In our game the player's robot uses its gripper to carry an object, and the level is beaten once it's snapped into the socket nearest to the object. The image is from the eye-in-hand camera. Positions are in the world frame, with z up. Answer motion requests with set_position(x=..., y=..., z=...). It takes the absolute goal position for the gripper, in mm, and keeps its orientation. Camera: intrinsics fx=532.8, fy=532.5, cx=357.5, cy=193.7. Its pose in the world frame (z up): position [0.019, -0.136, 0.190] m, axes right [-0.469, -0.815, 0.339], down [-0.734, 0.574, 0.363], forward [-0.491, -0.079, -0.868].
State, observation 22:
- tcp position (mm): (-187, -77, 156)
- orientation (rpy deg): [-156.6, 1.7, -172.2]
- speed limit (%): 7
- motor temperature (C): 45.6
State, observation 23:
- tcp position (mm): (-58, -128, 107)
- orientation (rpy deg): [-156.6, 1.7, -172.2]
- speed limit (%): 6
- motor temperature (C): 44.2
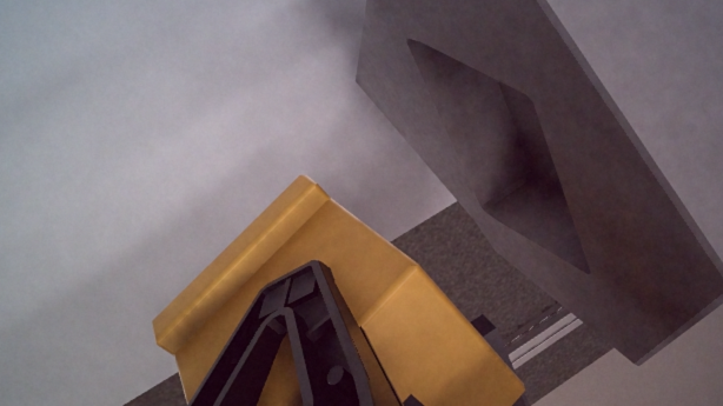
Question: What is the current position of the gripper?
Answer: (-58, -128, 107)

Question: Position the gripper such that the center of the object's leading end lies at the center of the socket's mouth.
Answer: set_position(x=-50, y=-159, z=99)

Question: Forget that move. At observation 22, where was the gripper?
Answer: (-187, -77, 156)

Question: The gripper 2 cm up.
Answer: set_position(x=-58, y=-128, z=127)
